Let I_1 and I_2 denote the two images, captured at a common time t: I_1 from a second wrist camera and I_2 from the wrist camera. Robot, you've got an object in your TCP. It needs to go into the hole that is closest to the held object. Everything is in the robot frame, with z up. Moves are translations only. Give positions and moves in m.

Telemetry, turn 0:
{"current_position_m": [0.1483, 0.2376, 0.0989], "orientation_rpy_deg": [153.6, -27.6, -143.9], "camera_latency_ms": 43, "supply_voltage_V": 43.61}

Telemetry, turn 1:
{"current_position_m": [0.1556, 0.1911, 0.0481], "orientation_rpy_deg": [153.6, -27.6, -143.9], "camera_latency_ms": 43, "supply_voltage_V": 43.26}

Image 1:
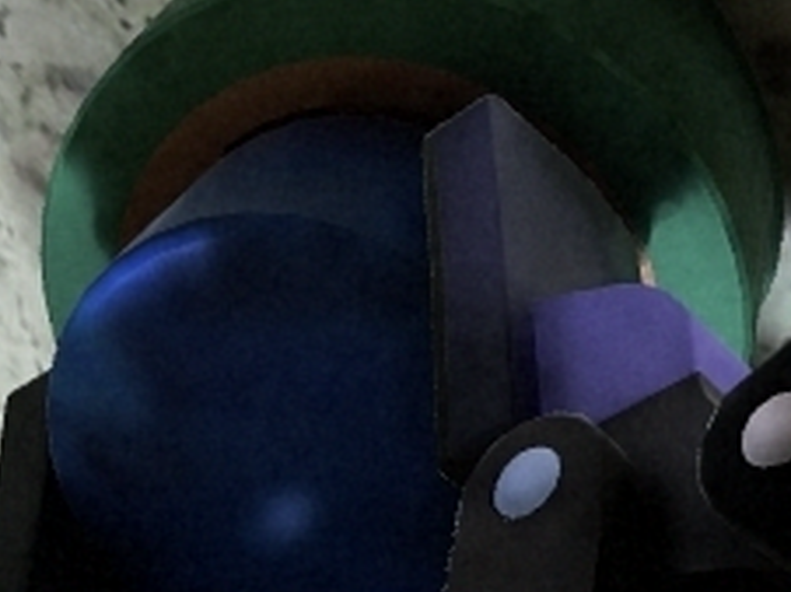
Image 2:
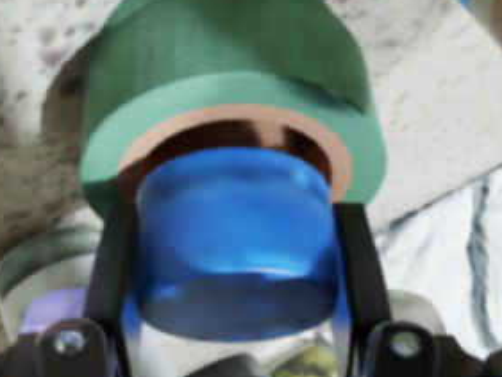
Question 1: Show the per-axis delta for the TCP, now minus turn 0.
[0.0073, -0.0465, -0.0508]
